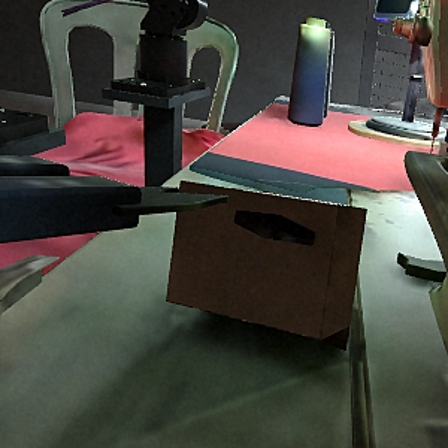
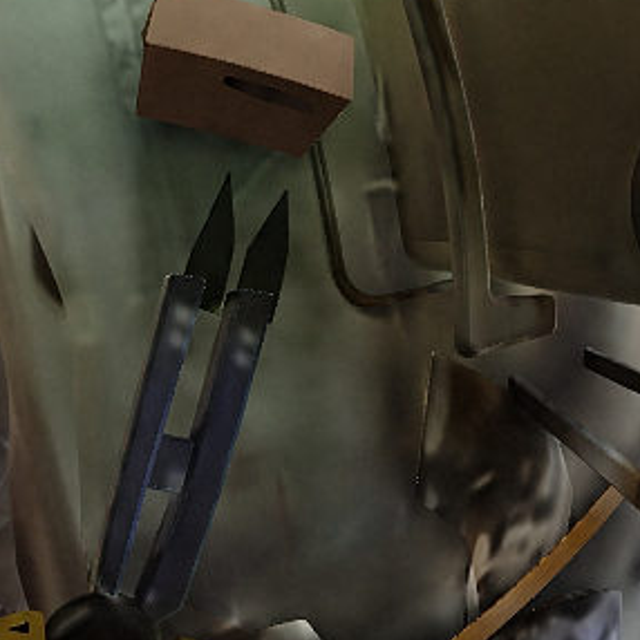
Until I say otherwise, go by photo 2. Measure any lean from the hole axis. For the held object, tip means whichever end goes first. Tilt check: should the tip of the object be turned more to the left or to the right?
left

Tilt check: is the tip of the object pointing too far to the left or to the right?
right

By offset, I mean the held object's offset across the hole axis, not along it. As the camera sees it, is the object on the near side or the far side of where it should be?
the near side

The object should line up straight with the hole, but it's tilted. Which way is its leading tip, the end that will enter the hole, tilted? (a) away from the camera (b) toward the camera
b
